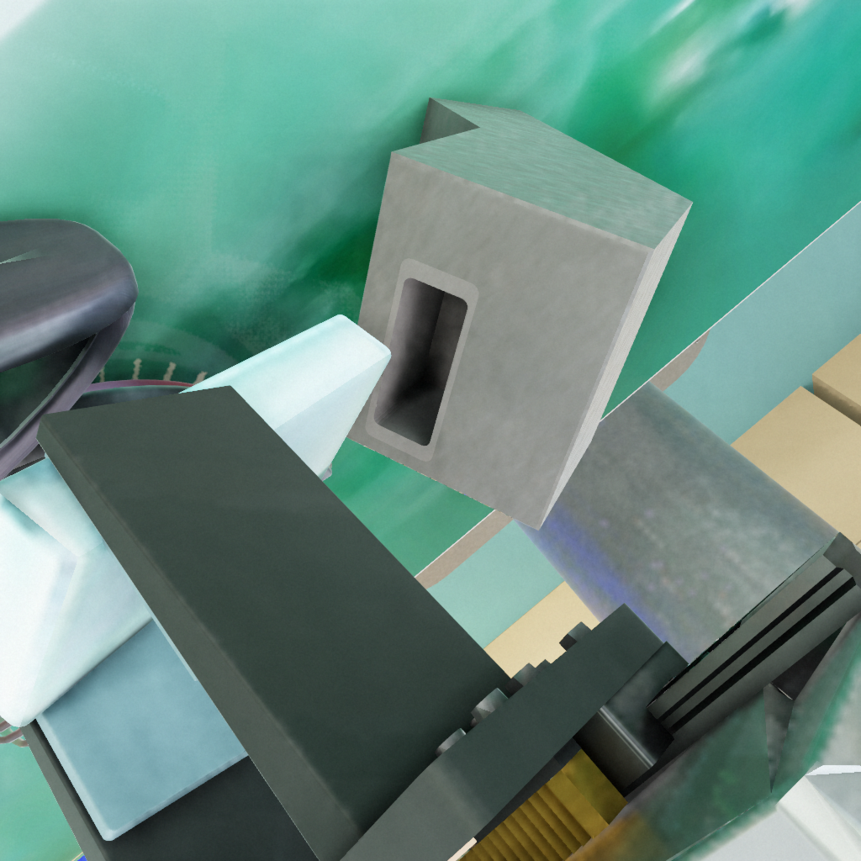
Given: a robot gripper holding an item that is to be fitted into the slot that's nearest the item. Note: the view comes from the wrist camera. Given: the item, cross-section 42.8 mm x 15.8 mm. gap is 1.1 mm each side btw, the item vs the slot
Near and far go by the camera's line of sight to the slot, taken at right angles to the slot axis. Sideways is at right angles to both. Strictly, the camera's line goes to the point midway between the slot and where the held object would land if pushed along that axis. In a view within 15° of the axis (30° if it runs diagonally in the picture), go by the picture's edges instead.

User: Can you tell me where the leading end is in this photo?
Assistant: (331, 400)
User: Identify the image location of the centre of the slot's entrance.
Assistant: (417, 366)
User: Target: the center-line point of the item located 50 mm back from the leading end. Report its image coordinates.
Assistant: (192, 494)
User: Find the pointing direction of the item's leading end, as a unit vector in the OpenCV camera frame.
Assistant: [0.39, -0.37, 0.84]
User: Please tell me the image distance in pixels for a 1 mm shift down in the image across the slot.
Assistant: 3.8
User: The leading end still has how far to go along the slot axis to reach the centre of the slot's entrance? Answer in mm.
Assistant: 29 mm
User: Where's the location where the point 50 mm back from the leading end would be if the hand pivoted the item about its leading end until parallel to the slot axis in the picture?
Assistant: (187, 506)
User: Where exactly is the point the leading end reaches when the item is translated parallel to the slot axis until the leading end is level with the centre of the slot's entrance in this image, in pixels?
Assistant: (388, 358)
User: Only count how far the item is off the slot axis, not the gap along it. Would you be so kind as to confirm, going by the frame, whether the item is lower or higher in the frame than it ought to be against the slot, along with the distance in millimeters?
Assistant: Higher, 6 mm
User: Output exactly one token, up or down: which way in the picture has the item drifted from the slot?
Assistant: up
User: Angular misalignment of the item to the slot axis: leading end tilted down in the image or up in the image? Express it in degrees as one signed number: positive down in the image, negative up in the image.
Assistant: 1.3
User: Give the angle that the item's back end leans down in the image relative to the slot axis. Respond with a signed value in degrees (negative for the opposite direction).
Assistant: -1.3
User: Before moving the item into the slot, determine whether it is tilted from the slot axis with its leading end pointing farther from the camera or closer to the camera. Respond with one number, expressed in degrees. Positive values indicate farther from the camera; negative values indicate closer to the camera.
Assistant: 3.8
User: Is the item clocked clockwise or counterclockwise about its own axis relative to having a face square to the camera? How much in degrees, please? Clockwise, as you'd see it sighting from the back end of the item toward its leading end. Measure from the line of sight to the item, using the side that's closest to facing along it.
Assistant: Counterclockwise, 22.7°
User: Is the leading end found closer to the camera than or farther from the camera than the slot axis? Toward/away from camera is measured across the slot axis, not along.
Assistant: Farther
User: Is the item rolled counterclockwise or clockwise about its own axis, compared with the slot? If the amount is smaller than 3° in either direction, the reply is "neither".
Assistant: Clockwise
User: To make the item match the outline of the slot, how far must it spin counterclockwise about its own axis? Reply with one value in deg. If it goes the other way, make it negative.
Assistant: 14.1
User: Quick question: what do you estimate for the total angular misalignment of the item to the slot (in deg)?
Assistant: 4.0°
